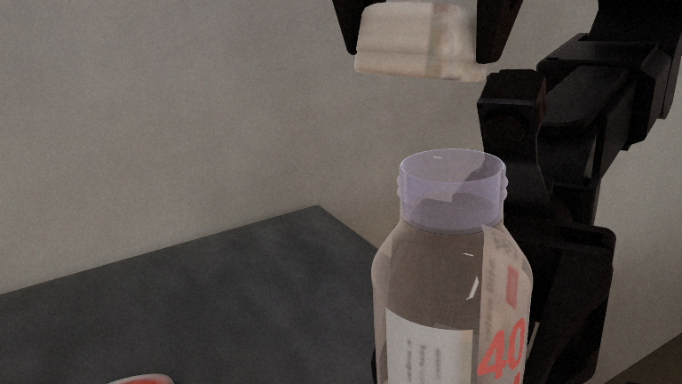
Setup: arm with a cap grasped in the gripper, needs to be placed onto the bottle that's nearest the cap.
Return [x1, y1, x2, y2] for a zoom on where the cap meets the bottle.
[330, 0, 610, 280]
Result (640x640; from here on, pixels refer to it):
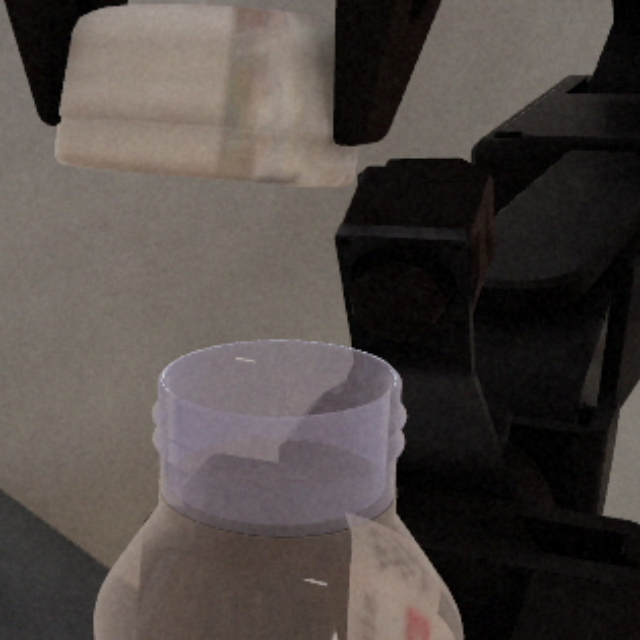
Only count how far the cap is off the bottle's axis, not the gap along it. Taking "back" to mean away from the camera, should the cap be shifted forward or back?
forward
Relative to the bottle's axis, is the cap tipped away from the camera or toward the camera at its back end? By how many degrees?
away, 9°
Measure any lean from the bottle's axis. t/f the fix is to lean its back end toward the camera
true
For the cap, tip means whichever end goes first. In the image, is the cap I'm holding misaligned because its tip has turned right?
No
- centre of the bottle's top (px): (276, 374)
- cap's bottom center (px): (200, 176)
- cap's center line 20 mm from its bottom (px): (218, 27)
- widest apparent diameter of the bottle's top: 244 px
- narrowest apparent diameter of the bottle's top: 80 px
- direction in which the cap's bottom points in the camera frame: [-0.08, 0.96, 0.26]
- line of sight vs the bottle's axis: 71°
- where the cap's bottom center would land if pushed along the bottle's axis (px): (202, 367)
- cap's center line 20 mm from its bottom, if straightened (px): (198, 26)
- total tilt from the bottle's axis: 11°
